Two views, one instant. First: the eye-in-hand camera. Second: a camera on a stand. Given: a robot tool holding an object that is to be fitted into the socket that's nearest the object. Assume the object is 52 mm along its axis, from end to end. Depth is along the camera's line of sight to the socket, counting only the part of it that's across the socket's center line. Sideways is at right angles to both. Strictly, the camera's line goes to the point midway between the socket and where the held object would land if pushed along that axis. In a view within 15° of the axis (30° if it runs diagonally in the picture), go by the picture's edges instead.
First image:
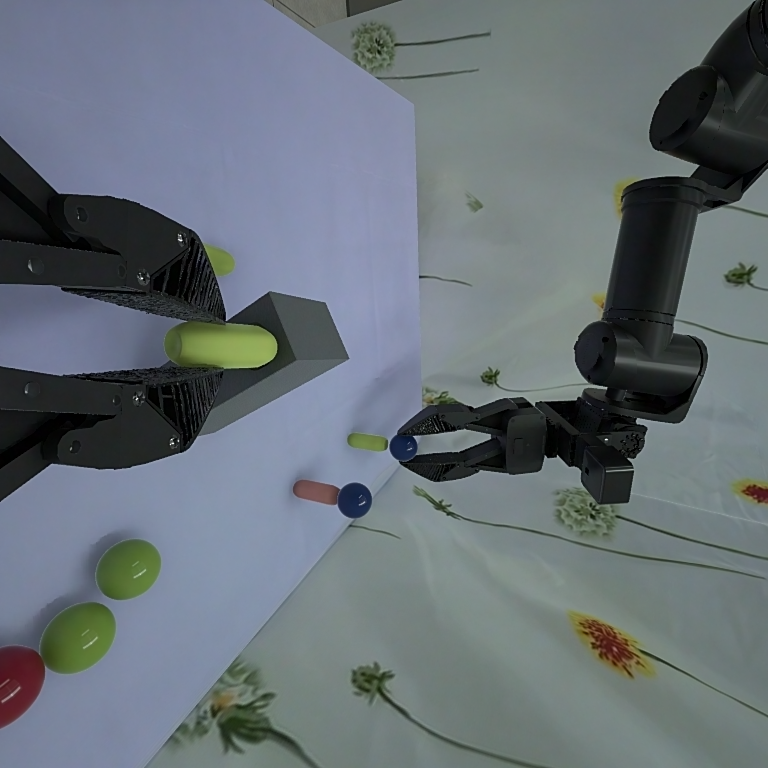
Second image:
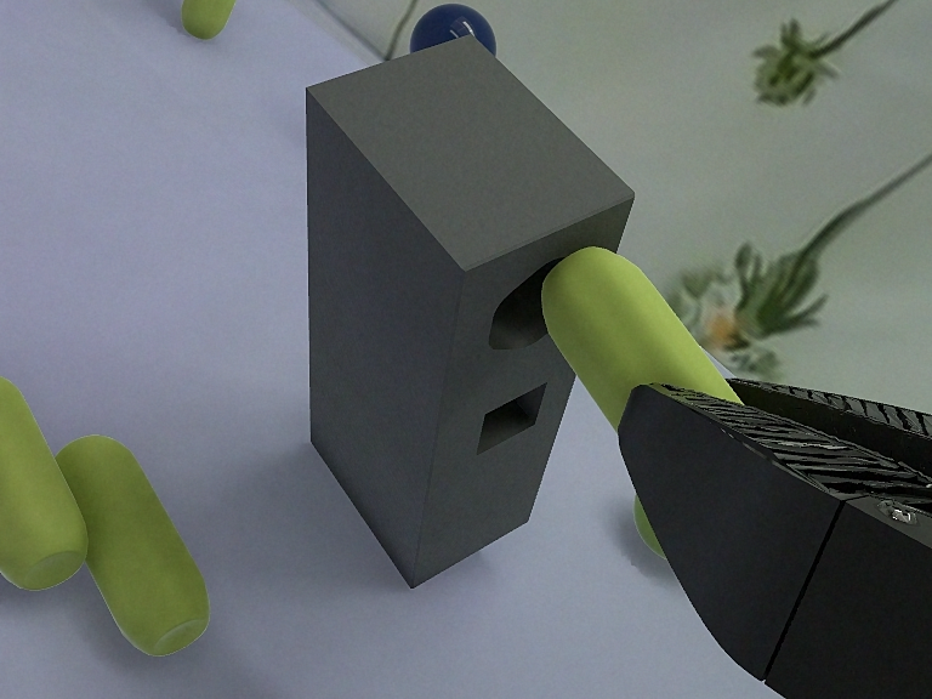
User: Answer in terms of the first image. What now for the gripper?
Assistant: Tilt the object's rear end 7° nearer to the camera, pivoting on its leading end. Shift the object 9.9 mm further from the camera. Then push it straight in.
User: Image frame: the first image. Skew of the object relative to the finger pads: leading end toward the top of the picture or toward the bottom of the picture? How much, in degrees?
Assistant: Up, 2°
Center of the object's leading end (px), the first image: (268,347)
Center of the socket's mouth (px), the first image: (254,346)
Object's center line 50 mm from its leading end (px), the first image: (177,344)
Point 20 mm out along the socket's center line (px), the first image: (226,345)
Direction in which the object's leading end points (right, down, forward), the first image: [0.52, -0.05, 0.85]
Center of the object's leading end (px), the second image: (571,269)
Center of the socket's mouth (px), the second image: (541,304)
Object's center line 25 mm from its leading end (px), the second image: (645,372)
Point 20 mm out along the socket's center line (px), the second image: (605,376)
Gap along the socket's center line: 1.0 mm
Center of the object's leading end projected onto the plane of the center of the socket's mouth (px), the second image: (568,265)
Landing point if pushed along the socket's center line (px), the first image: (269,347)
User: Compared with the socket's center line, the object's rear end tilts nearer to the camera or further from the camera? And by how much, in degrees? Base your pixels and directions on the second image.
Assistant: Further, 3°
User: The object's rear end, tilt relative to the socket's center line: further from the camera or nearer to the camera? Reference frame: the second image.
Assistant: Further
